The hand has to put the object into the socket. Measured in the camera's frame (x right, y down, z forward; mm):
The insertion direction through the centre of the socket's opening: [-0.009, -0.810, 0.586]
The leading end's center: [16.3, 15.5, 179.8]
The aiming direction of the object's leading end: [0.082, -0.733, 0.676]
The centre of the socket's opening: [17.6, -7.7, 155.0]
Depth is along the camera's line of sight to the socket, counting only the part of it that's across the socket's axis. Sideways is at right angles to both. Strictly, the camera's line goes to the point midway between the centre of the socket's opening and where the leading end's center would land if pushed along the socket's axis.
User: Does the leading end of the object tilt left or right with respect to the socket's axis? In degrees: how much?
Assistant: Right, 4 deg
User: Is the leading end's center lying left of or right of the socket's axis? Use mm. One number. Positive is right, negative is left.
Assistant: -5.6
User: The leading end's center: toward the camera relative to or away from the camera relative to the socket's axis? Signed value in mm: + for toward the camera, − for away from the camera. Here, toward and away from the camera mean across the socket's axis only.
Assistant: -33.2
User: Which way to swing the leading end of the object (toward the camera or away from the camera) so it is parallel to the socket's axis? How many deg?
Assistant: Toward, 7 deg
